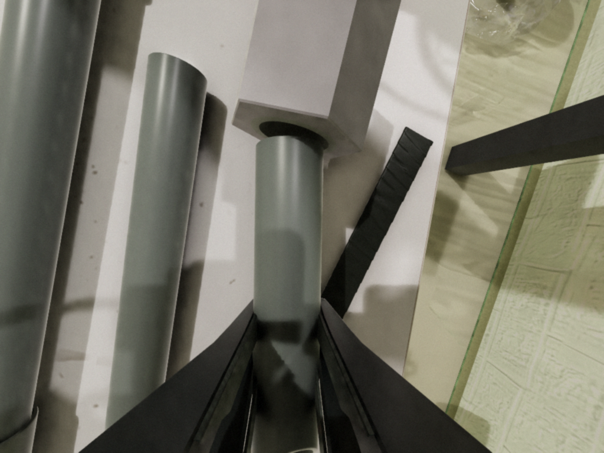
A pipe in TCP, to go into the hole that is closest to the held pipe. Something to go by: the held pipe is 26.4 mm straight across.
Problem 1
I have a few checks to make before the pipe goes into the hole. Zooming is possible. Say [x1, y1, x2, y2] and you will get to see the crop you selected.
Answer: [70, 90, 430, 450]
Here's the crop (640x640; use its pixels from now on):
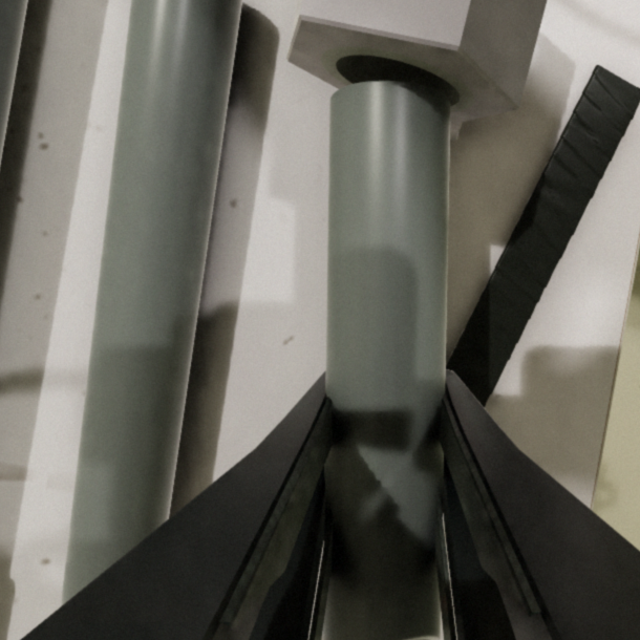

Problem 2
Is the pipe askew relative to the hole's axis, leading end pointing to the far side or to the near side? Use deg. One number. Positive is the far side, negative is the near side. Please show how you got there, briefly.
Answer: If it were straight, the pipe would be seen about 76° from end-on
It's seen about 71° from end-on
Its back end leans 76 - 71 = 5° to the near side, so its leading end points to the far side
=> +5

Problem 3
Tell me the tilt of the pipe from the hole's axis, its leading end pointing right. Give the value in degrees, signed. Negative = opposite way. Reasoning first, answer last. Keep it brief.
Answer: Leading end at (390, 104)
50 mm back along its center line: (386, 329)
If it were straight, that would be at (341, 319)
The difference has a component of 45.7 px right
At about 4.39 px/mm, that's 45.7 / 4.39 = 10.4 mm
Its back end leans asin(10.4 / 50) = 12° that way, so its leading end points left
=> -12

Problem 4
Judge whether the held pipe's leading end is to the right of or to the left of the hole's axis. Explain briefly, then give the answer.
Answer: Leading end at (390, 104), hole at (398, 84)
Gap along the axis ≈ 4.5 mm
Pushed straight in, it lands at (395, 84)
Its miss has a component of 3.1 px left
Scale that way ≈ 4.59 px/mm
Offset = 3.1 / 4.59 = 0.7 mm
=> left

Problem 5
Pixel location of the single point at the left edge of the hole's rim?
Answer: (336, 66)

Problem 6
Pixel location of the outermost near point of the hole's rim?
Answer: (404, 62)

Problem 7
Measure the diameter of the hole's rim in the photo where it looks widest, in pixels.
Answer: 129 px

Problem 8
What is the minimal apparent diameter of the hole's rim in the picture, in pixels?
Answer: 40 px

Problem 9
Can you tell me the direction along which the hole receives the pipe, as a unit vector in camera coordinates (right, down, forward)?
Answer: [0.24, -0.97, -0.09]

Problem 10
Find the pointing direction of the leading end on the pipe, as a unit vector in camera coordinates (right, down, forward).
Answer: [0.02, -1.00, -0.01]

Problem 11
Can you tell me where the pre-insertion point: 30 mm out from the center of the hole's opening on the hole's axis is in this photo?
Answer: (367, 217)
